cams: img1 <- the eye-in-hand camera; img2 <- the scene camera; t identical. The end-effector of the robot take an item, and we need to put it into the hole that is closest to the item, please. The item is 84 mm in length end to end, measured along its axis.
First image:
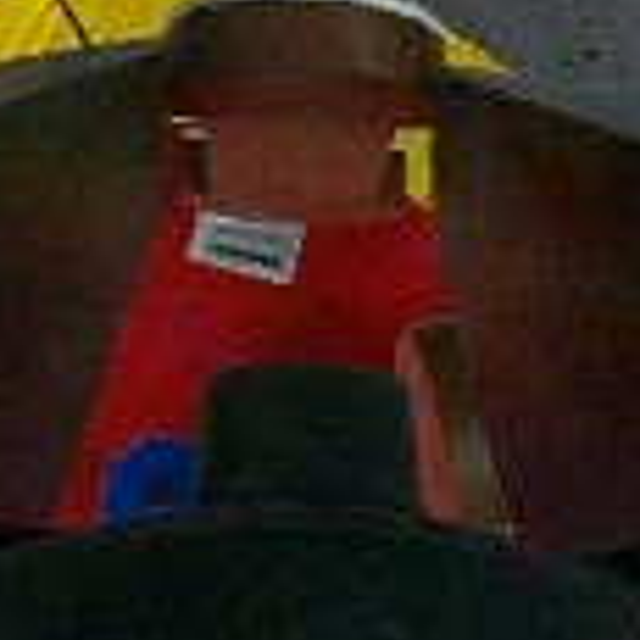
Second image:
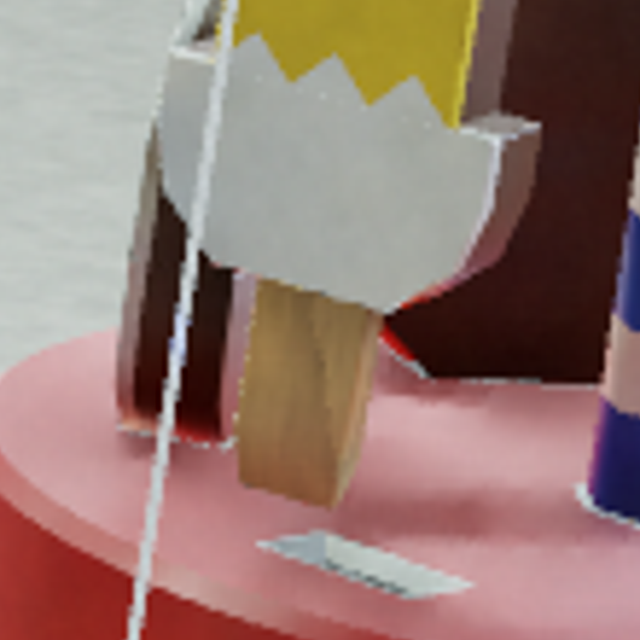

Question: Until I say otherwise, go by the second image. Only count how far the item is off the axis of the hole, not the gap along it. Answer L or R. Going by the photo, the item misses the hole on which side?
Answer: L
